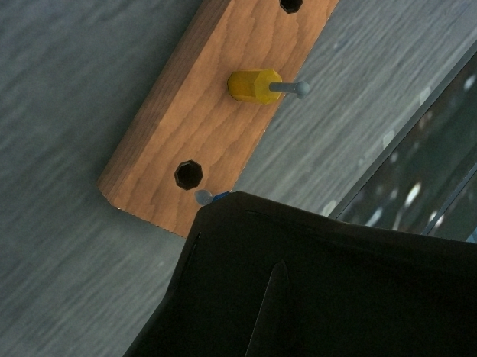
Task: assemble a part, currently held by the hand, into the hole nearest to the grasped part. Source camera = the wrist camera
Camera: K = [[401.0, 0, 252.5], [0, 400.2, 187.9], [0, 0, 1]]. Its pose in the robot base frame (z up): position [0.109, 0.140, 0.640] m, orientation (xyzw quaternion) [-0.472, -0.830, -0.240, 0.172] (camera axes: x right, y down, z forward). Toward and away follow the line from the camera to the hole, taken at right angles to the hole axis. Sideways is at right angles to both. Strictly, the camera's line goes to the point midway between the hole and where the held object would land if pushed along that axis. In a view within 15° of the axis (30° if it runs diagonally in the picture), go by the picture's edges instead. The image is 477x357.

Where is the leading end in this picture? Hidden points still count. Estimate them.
(196, 193)
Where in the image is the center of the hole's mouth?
(188, 175)
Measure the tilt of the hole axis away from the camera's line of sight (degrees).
25
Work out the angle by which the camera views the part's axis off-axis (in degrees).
28
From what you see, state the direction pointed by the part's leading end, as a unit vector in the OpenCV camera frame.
[-0.53, -0.23, 0.82]
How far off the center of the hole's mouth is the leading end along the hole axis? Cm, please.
0.74 cm
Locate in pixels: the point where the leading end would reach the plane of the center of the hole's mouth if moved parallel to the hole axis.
(186, 187)
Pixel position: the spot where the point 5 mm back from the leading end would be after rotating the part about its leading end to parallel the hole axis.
(203, 197)
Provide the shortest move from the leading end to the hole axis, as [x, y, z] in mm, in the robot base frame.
[-3.5, -1.5, 0.0]
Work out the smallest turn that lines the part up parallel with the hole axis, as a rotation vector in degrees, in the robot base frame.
[1, 1, 0]
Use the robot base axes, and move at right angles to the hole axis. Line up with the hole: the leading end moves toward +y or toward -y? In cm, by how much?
0.15 cm -y
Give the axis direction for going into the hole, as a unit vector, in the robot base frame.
[0.00, 0.00, -1.00]
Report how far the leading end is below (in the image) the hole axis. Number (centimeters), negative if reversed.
0.35
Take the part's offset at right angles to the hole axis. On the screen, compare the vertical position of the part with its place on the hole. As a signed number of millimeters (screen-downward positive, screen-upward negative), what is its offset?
+3.5 mm
